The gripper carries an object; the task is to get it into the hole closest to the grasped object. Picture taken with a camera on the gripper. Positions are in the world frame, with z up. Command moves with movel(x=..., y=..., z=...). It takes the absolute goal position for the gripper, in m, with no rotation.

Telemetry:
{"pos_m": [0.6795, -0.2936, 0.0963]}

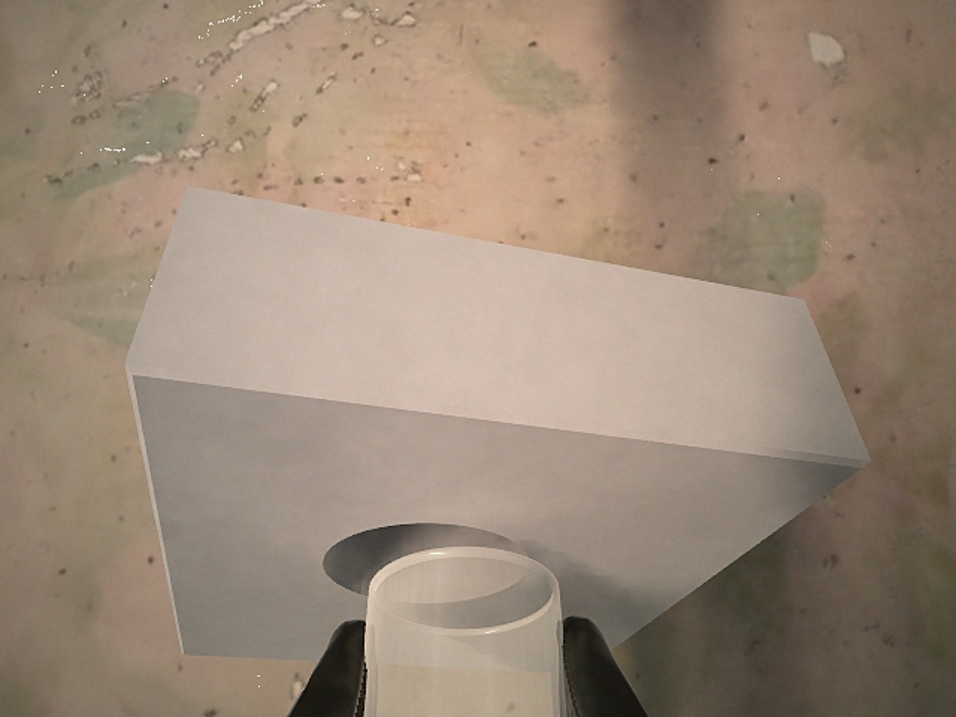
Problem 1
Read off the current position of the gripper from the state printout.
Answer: [0.6795, -0.2936, 0.0963]
